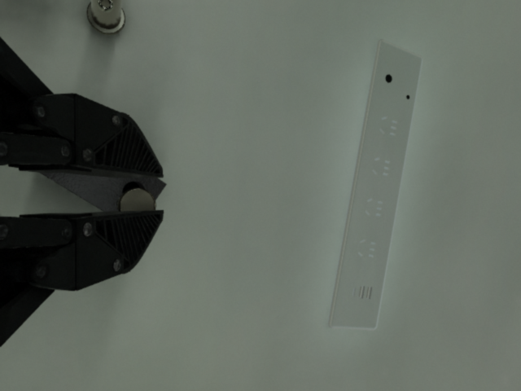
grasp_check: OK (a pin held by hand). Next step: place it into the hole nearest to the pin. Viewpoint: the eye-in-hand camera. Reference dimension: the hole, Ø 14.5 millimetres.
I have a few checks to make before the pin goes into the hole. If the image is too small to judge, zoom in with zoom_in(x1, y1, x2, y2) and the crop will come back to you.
zoom_in(80, 160, 180, 260)
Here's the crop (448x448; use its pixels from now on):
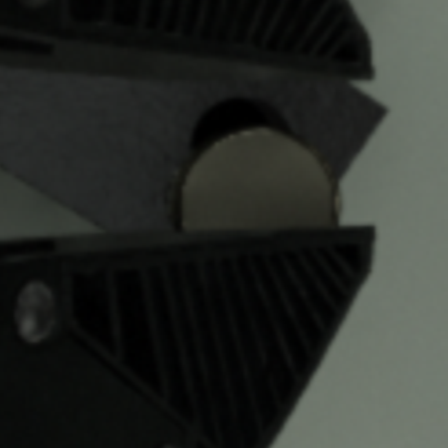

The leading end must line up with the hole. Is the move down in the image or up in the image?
Up

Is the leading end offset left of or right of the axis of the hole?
Left

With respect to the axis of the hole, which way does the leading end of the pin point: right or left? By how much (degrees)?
Left, 1°

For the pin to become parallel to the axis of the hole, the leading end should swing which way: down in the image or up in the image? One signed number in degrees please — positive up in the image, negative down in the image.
3

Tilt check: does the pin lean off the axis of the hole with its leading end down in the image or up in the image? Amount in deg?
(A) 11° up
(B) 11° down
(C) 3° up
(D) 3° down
D

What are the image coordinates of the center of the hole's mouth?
x=242, y=145

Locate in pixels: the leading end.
x=213, y=200

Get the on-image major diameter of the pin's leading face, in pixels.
99 px

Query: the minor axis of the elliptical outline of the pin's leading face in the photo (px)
93 px

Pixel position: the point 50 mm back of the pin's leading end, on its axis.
x=246, y=203

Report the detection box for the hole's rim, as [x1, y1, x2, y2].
[190, 97, 293, 194]

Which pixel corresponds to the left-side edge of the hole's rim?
x=190, y=146

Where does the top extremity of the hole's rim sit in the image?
x=242, y=96

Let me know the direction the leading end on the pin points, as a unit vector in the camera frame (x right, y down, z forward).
[-0.40, 0.02, 0.91]

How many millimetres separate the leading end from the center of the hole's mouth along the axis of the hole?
Hard to tell from nearly end-on: roughly 0 to 9 mm. A side view would help.

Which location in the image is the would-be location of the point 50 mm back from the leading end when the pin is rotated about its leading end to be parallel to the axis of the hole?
x=237, y=228

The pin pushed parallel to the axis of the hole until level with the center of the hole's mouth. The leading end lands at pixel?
x=213, y=199

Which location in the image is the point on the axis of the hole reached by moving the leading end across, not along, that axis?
x=244, y=146
